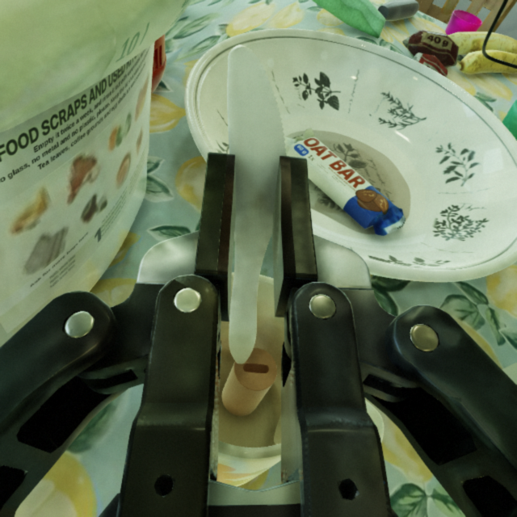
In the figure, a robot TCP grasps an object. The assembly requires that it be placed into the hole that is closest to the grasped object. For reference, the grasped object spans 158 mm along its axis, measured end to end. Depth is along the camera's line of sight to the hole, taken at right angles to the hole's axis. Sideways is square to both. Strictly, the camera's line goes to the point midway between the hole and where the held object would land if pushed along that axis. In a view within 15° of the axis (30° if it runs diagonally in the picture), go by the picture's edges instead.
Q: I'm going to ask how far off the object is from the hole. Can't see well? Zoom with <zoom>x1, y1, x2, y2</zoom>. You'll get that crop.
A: <zoom>180, 310, 280, 410</zoom>
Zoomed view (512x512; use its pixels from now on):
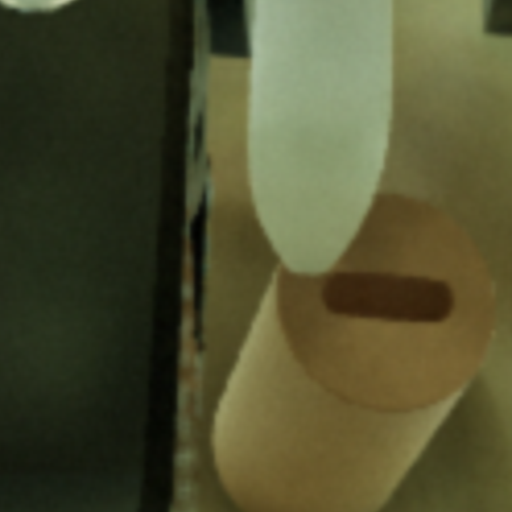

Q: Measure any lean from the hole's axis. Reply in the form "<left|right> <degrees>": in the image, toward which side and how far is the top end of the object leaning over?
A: left 8

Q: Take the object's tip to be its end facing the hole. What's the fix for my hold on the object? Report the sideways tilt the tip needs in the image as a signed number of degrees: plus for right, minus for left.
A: -8°

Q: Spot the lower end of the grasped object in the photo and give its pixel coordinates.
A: (308, 268)

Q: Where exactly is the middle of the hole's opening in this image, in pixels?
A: (388, 296)

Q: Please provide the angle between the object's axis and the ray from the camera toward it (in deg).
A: 23°

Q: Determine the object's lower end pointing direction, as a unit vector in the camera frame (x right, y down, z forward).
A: [-0.06, 0.61, 0.79]

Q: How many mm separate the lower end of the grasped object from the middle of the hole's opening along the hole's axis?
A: 4.4 mm

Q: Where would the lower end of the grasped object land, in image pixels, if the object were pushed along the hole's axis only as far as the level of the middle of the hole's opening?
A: (301, 284)
